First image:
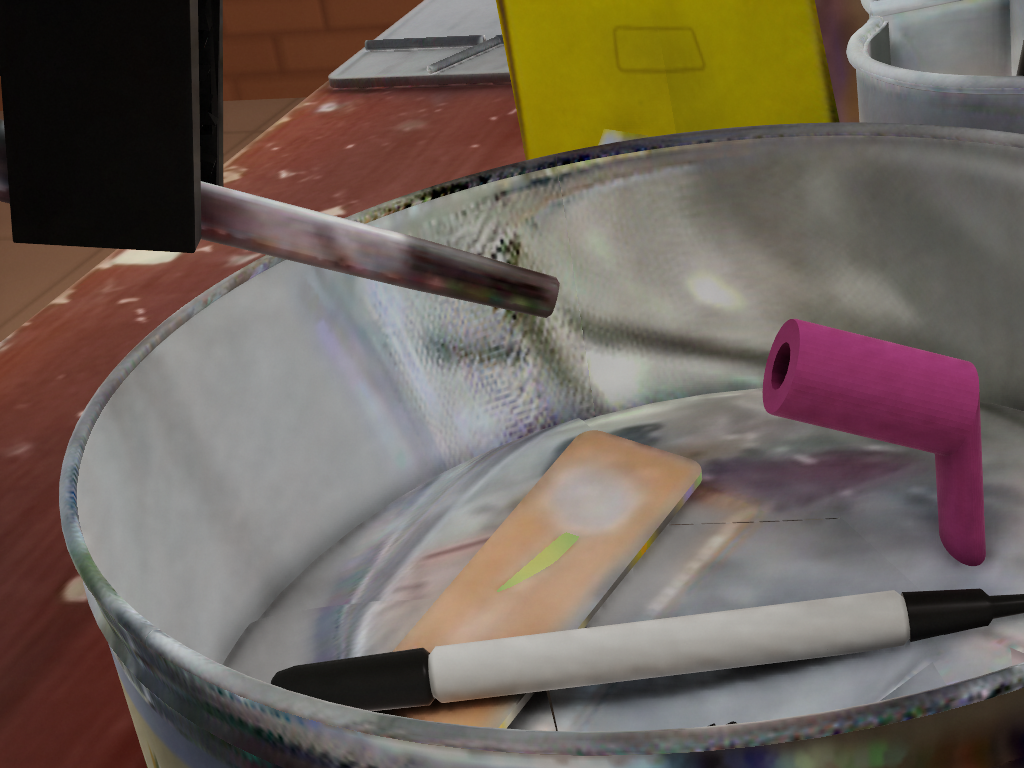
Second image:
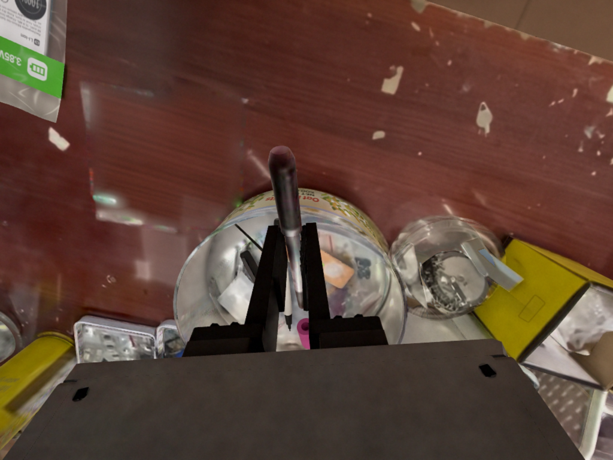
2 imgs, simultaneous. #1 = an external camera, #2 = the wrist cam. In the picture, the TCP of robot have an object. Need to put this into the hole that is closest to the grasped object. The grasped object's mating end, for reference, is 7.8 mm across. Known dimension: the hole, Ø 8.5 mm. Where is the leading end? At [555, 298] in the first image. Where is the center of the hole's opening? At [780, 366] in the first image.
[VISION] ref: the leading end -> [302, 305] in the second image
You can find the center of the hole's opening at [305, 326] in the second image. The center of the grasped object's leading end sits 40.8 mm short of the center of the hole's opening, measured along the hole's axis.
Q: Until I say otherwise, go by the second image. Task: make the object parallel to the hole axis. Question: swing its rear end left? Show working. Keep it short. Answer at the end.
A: Leading end at [302, 305]
50 mm back along its center line: [297, 268]
If it were straight, that would be at [293, 269]
The difference has a component of 3.8 px right
At about 1.42 px/mm, that's 3.8 / 1.42 = 2.7 mm
Its rear end leans asin(2.7 / 50) = 3° that way, so its leading end points left
So: Yes

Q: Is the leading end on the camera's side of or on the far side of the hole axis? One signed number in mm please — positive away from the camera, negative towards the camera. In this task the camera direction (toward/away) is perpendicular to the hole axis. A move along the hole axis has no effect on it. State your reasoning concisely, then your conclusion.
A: The second image: leading end at [302, 305], hole at [305, 326]
The first image: leading end at [555, 298], hole at [780, 366]
Let g be the gap along the axis, d the offset away from the second image's camera, and s the offset to the right in the second image
s ≈ 2.2 mm
In the second image it looks 16.4 mm out along the axis: 0.44 g + 0.9 d - 0.01 s = 16.4
In the first image it looks 39.4 mm out along the axis: 0.95 g + 0.05 d + 0.3 s = 39.4
Solving: g = 40.9 mm, d = -1.7 mm
So: -1.7

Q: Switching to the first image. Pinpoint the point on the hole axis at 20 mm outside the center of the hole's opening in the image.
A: [670, 339]

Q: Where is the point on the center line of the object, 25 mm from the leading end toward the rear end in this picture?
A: [411, 262]

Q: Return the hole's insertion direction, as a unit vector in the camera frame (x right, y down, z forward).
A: [0.96, 0.22, 0.16]

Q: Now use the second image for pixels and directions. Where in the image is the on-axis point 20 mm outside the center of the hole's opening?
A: [302, 316]

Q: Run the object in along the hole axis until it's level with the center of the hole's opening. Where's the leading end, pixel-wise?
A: [308, 327]

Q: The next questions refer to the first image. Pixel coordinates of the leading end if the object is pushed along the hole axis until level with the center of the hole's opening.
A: [780, 353]
